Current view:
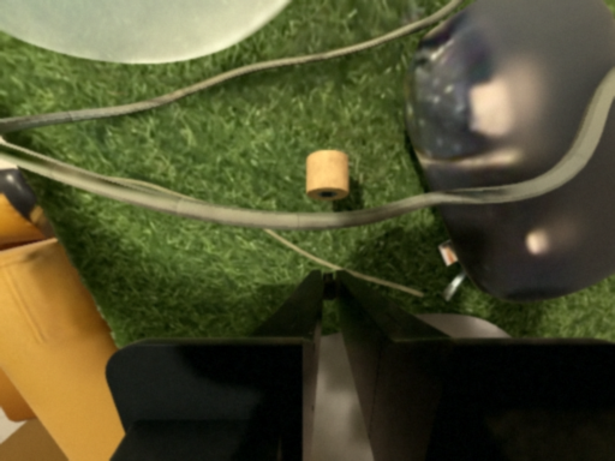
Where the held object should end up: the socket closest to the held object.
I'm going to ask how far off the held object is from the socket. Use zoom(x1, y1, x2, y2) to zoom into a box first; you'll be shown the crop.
zoom(260, 130, 450, 320)
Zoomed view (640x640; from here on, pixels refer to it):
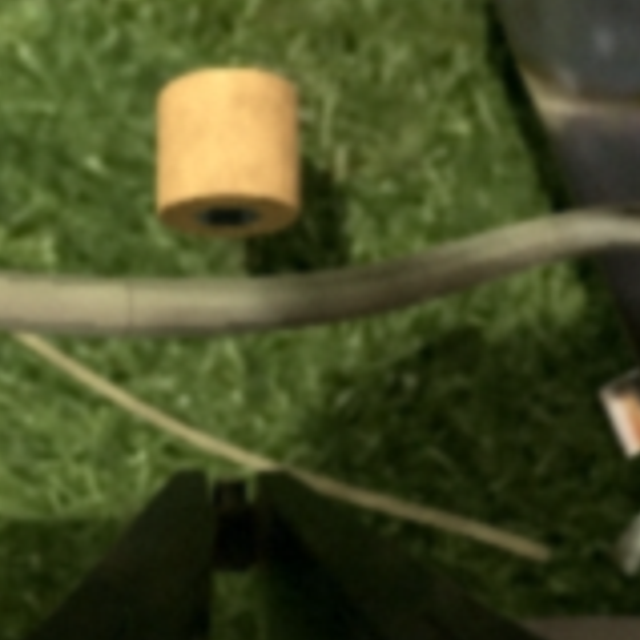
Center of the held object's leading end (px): (230, 478)
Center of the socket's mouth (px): (227, 217)
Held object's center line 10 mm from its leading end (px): (229, 551)
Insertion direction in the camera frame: [0.01, -0.99, 0.15]
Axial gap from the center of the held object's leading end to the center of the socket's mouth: 34.6 mm
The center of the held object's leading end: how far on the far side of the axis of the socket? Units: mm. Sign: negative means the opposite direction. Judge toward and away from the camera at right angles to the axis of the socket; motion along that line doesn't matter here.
4.2
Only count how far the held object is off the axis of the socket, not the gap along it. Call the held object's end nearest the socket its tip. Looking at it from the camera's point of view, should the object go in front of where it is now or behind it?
front
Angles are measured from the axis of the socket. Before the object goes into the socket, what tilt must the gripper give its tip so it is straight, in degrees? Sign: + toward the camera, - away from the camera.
-15°
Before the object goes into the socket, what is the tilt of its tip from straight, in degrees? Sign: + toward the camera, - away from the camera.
+15°
